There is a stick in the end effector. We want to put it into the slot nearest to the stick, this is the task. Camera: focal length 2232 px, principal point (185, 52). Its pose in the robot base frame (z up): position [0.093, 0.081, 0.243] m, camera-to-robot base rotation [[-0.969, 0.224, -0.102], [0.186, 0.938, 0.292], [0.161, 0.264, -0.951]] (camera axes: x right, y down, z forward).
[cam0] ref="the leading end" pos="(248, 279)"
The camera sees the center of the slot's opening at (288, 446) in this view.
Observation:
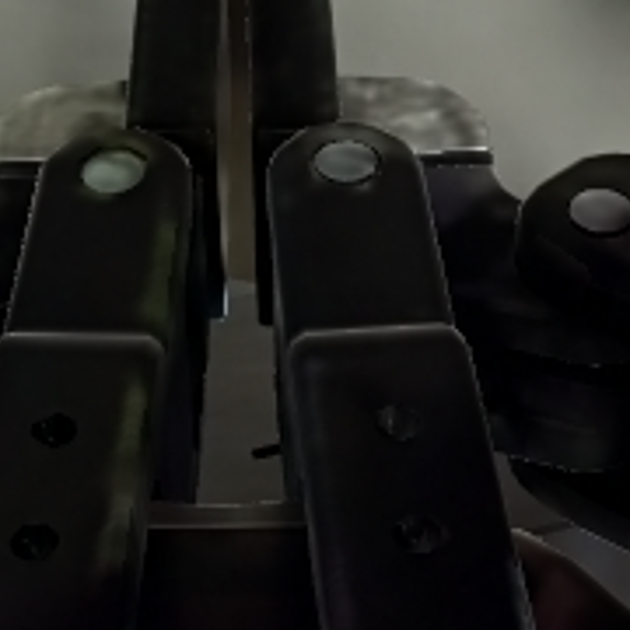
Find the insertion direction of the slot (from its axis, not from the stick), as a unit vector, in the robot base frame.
[0.00, 1.00, 0.00]
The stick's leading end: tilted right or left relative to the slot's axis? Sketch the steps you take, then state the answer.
Leading end at (248, 279)
20 mm back along its center line: (243, 97)
If it were straight, that would be at (212, 93)
The difference has a component of 30.1 px right
At about 10.32 px/mm, that's 30.1 / 10.32 = 2.9 mm
Its rear end leans asin(2.9 / 20) = 8° that way, so its leading end points left
Final answer: Left
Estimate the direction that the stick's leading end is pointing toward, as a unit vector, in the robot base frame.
[0.13, 0.98, -0.12]
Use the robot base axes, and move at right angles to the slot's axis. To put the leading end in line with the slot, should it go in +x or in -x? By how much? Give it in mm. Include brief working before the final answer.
Move right ≈ 0.7 mm, along [-0.99, 0.00, 0.12]
Move away from the camera ≈ -2.0 mm, along [-0.12, 0.00, -0.99]
x: 0.7 × -0.99 + -2.0 × -0.12 = -0.5 mm
Final answer: -x, 0.5 mm
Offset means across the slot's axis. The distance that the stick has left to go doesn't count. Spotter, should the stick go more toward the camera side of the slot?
Yes
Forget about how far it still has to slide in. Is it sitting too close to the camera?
No
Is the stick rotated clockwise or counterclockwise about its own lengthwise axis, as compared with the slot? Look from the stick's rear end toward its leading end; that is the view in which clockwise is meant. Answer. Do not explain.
Clockwise
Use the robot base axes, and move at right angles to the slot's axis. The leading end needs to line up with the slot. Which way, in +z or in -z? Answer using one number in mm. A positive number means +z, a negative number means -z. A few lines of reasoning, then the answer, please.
Move right ≈ 0.7 mm, along [-0.99, 0.00, 0.12]
Move away from the camera ≈ -2.0 mm, along [-0.12, 0.00, -0.99]
z: 0.7 × 0.12 + -2.0 × -0.99 = 2.1 mm
Final answer: 2.1
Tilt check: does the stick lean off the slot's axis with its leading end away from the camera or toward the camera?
Away
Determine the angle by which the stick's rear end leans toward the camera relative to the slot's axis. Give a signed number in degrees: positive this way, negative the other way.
6
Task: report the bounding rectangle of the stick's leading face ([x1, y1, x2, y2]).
[214, 271, 283, 288]
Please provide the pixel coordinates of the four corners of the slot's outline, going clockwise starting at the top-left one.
(249, 450), (322, 432), (327, 441), (254, 460)
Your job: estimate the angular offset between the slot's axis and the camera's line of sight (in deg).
63°
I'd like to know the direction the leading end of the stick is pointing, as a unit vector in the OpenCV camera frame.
[0.04, 0.92, 0.39]
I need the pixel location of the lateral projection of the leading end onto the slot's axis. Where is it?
(257, 286)
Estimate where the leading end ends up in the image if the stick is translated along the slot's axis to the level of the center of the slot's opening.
(280, 438)
